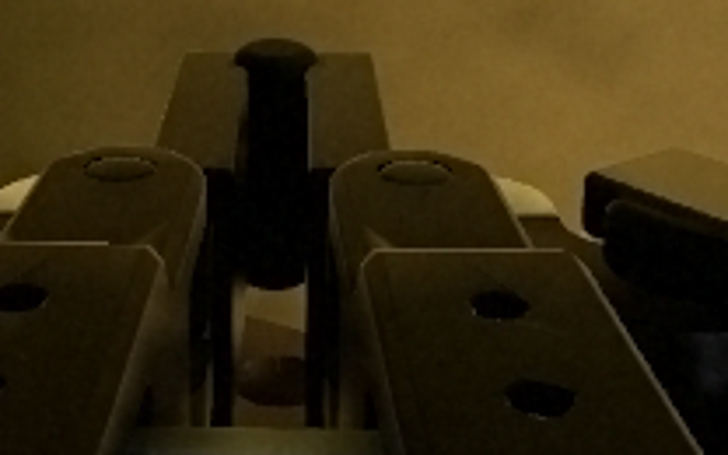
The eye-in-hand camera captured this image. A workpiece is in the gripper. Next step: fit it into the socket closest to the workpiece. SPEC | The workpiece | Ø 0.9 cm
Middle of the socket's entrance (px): [279, 380]
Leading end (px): [273, 276]
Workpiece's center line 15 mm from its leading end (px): [275, 139]
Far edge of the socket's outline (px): [279, 355]
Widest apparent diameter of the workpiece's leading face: 86 px
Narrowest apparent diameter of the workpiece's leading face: 41 px
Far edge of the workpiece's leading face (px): [274, 256]
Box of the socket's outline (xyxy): [231, 355, 327, 407]
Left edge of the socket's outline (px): [230, 380]
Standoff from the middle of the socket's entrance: 9.8 mm
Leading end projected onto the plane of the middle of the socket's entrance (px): [273, 362]
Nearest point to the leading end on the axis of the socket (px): [279, 292]
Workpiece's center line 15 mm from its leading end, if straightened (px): [274, 138]
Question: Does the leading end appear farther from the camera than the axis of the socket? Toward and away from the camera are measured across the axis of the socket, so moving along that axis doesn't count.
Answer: Yes
